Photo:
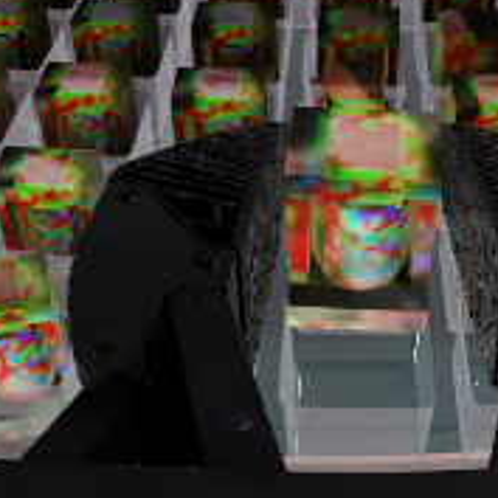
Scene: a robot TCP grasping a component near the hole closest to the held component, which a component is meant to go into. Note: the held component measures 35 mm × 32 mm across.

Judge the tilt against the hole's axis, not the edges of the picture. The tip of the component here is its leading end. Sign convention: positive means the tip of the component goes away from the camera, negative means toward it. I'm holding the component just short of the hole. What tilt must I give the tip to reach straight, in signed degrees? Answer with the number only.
-8
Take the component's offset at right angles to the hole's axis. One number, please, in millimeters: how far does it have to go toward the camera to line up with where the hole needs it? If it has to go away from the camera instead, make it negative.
+2.2 mm
